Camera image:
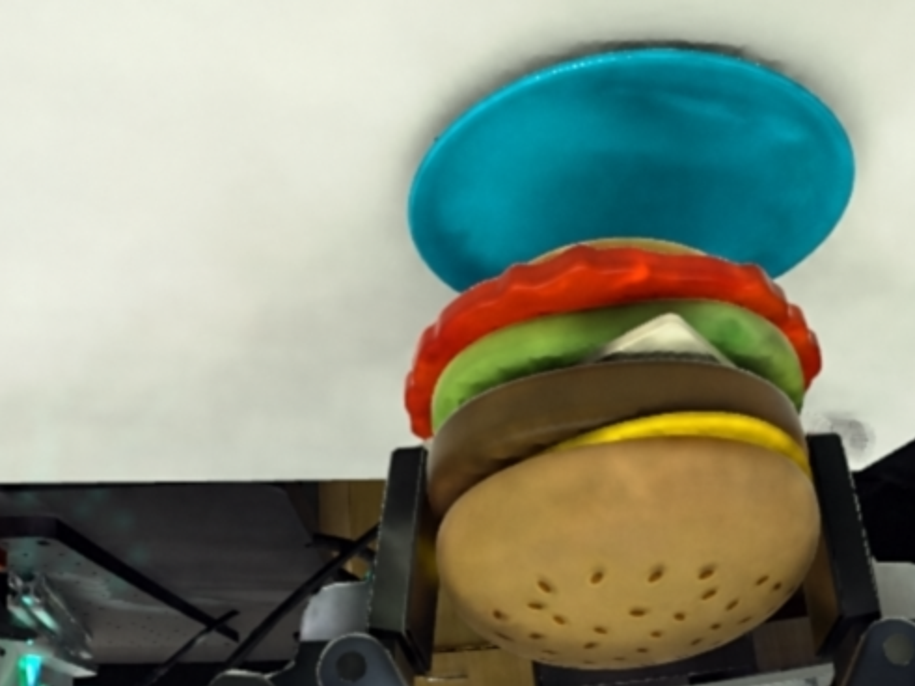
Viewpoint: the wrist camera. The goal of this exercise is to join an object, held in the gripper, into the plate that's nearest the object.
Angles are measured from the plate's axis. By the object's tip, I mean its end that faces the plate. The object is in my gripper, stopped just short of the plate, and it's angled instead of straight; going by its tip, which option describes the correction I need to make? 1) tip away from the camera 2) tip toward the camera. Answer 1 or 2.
2

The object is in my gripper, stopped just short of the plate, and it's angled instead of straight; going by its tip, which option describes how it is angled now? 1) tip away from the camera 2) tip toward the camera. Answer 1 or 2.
1

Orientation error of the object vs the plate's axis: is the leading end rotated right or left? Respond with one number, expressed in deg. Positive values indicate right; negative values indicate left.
-1

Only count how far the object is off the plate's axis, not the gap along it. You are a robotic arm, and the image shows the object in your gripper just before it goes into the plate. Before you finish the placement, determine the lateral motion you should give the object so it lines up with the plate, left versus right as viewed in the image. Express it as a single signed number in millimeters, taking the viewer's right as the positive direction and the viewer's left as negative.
+9.6 mm

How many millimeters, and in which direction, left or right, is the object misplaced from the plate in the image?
9.6 mm, left
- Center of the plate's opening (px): (633, 217)
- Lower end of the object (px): (607, 339)
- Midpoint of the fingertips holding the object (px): (616, 435)
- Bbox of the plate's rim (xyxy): [418, 63, 839, 319]
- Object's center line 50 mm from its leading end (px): (641, 566)
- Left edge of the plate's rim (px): (426, 253)
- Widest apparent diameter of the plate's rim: 426 px
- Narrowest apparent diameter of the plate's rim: 251 px
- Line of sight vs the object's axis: 53 degrees
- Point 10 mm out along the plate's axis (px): (640, 253)
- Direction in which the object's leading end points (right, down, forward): [-0.12, -0.87, 0.48]
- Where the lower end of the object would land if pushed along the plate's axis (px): (590, 223)
